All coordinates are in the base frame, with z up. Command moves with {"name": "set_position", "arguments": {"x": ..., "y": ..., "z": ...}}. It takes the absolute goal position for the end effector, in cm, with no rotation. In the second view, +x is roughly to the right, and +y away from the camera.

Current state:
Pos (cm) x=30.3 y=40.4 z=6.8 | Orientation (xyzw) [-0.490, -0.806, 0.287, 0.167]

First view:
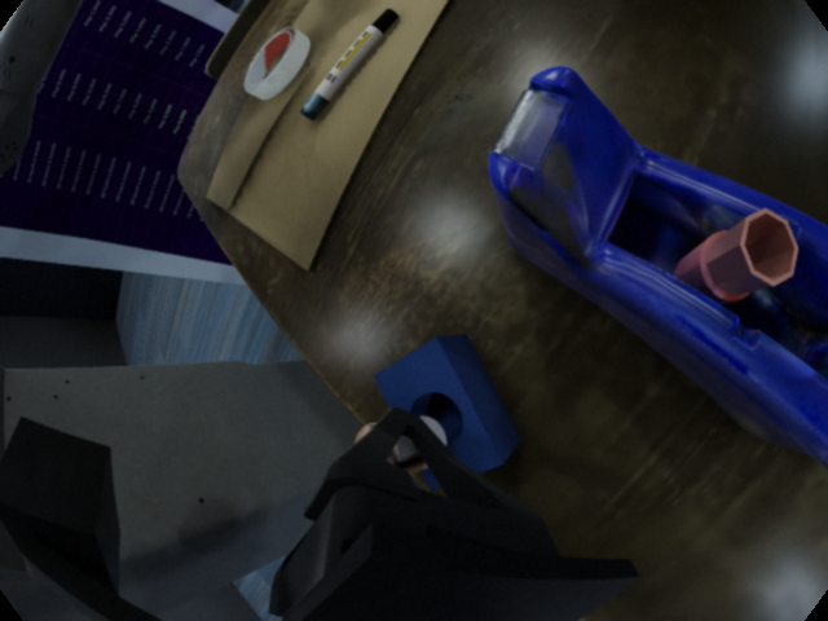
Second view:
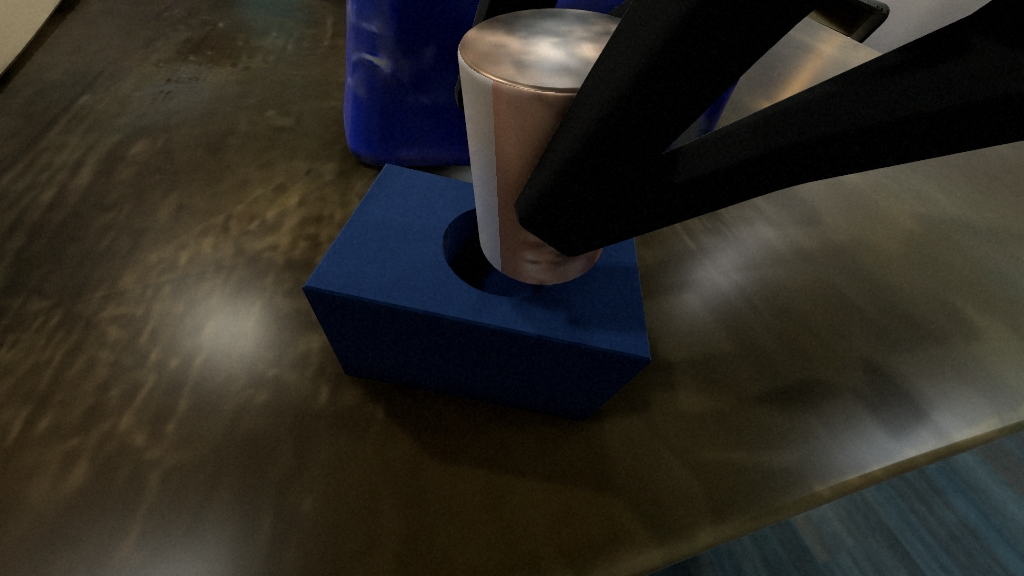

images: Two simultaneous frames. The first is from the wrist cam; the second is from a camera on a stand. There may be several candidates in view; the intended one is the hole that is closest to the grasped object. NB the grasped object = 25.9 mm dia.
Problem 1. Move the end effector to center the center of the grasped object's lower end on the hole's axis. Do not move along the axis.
{"name": "set_position", "arguments": {"x": 29.6, "y": 40.8, "z": 6.8}}
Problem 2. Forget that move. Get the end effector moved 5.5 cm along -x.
{"name": "set_position", "arguments": {"x": 24.8, "y": 40.4, "z": 6.8}}
